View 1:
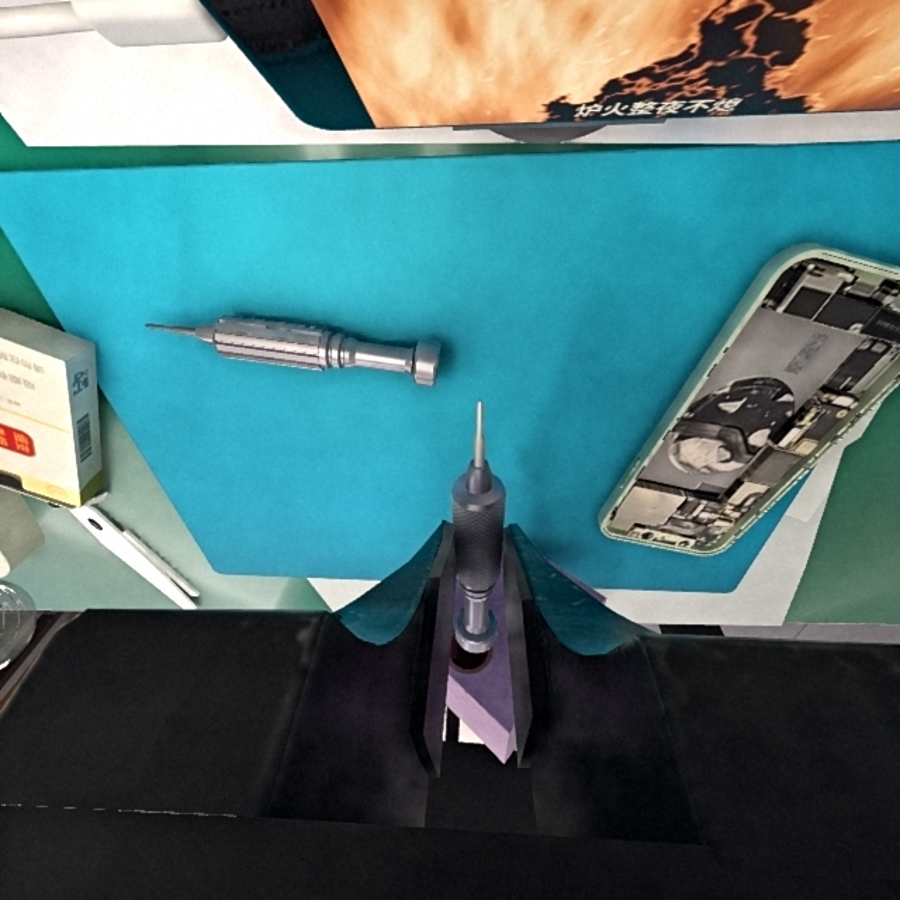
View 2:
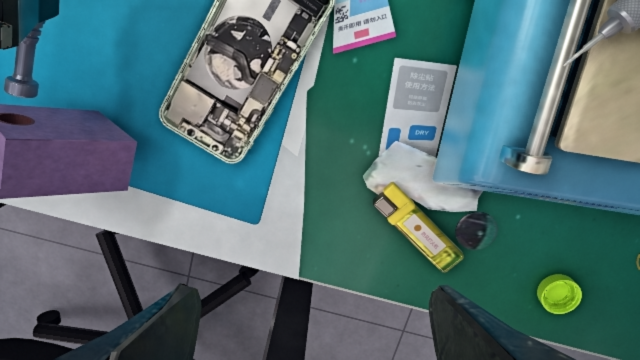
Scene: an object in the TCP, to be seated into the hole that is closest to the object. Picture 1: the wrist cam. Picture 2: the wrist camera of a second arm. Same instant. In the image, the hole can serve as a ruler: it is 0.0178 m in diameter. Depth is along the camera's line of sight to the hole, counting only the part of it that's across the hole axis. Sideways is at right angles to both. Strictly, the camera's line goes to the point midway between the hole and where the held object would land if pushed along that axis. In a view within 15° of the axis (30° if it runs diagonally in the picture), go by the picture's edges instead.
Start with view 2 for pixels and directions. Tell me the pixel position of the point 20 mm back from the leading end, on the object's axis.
[24, 61]
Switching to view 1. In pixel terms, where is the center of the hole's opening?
[468, 648]
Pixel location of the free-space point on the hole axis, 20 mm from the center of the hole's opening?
[468, 625]
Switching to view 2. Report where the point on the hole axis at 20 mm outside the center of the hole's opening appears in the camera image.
[17, 88]
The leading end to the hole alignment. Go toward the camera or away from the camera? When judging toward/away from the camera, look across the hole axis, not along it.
Away
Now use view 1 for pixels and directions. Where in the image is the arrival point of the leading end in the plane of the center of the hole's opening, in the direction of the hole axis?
[475, 653]
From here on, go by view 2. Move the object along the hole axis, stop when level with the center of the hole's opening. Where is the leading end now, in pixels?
[17, 121]
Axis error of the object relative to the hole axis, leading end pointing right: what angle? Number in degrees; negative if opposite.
-0.1
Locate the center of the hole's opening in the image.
[14, 119]
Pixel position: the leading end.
[20, 93]
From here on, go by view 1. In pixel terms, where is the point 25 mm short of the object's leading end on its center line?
[476, 599]
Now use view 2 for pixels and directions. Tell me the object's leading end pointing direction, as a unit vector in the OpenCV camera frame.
[-0.31, 0.90, 0.31]
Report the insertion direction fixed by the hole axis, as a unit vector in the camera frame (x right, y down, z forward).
[-0.31, 0.90, 0.31]
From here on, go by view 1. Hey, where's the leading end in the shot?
[476, 633]
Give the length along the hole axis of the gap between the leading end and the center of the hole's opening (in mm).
17.8
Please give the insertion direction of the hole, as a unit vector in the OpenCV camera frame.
[0.03, 0.77, 0.64]
